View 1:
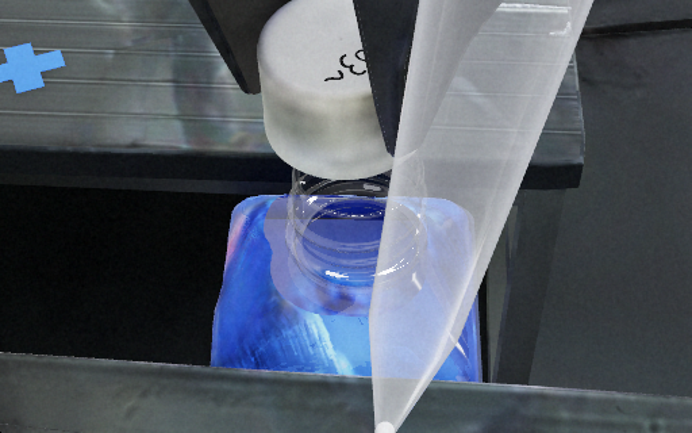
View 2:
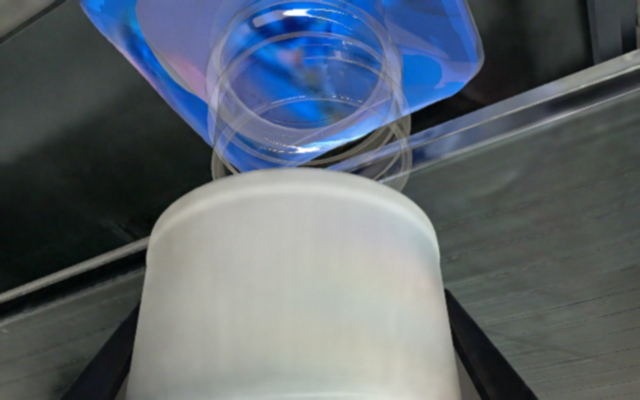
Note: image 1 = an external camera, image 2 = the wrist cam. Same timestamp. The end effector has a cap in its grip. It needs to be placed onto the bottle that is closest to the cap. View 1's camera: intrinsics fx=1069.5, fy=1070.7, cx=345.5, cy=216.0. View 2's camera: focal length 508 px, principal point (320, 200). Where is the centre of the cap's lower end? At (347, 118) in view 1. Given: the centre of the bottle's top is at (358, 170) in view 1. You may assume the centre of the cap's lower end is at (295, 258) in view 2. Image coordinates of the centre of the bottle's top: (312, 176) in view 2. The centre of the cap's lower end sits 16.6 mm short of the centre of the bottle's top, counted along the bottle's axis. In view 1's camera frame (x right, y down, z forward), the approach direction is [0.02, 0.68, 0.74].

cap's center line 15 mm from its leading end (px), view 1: (343, 73)
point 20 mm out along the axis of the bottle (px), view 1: (357, 111)
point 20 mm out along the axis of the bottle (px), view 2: (315, 276)
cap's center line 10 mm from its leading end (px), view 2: (295, 323)
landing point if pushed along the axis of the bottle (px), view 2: (294, 177)
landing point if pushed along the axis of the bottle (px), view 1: (348, 166)
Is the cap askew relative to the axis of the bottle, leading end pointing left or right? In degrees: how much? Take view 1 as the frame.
2° right
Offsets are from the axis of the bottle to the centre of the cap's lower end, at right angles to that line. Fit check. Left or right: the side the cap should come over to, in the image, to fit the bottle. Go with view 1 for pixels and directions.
Right
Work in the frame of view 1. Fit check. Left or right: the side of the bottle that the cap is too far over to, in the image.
Left
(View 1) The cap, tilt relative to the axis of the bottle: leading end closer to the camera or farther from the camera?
farther
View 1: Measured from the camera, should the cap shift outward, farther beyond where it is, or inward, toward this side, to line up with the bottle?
Inward
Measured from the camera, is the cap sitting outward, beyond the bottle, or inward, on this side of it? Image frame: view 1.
Outward
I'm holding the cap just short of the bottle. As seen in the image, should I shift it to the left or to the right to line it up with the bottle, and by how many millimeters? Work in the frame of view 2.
To the right, 2.9 mm
